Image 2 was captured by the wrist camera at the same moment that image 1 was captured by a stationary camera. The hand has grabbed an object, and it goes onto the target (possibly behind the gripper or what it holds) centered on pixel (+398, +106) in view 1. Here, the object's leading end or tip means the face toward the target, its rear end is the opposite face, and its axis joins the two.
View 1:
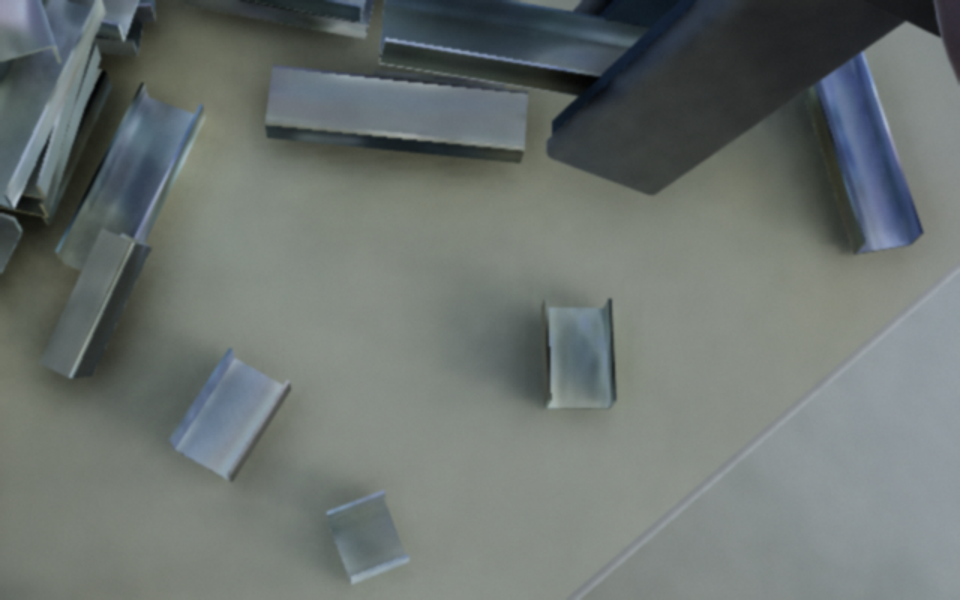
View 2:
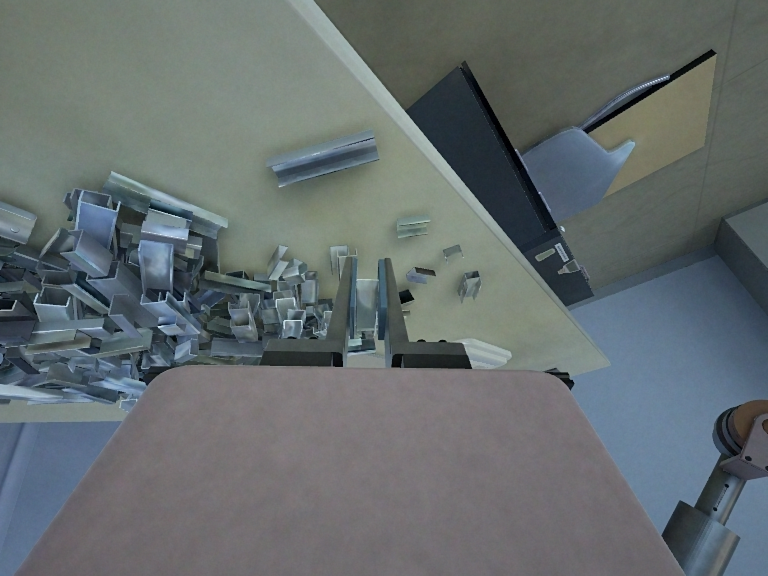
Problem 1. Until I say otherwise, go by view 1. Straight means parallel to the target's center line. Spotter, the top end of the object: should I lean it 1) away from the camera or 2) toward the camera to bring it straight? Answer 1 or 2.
2
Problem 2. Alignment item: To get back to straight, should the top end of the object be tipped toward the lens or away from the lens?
The top end should be tipped 11° toward the lens.
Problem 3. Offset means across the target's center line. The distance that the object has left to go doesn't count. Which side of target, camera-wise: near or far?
Near.
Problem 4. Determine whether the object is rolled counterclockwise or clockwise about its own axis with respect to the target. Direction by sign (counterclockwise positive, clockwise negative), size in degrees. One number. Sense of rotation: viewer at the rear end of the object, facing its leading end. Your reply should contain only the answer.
1
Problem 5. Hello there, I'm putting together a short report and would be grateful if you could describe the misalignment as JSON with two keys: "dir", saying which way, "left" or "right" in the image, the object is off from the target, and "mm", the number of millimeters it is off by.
{"dir": "right", "mm": 22}
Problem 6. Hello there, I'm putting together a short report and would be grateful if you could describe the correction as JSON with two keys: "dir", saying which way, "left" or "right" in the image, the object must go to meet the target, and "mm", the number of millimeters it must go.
{"dir": "left", "mm": 22}
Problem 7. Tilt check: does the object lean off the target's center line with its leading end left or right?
Left
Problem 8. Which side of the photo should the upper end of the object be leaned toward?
The left.
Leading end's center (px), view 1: (533, 60)
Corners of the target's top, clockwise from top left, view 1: (272, 62), (529, 89), (525, 149), (264, 123)
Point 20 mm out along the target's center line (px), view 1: (402, 53)
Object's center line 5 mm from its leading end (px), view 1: (541, 41)
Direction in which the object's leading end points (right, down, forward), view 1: [-0.22, 0.48, 0.85]
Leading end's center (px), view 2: (366, 305)
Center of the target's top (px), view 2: (347, 276)
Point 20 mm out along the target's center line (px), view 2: (351, 302)
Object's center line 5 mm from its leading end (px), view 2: (366, 312)
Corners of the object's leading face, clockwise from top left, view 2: (356, 278), (379, 279), (375, 327), (355, 326)
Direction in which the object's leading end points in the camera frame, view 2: [-0.01, -0.80, 0.60]
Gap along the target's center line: 34 mm
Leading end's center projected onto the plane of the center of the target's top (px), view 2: (358, 258)
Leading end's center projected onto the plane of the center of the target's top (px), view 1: (509, 151)
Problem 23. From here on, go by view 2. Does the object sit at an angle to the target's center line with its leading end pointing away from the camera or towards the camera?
Away
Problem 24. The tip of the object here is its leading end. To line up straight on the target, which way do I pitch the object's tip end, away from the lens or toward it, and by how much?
Toward the lens, 8°
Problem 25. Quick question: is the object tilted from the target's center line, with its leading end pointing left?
No
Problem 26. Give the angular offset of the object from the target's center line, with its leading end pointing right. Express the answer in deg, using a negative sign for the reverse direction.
9
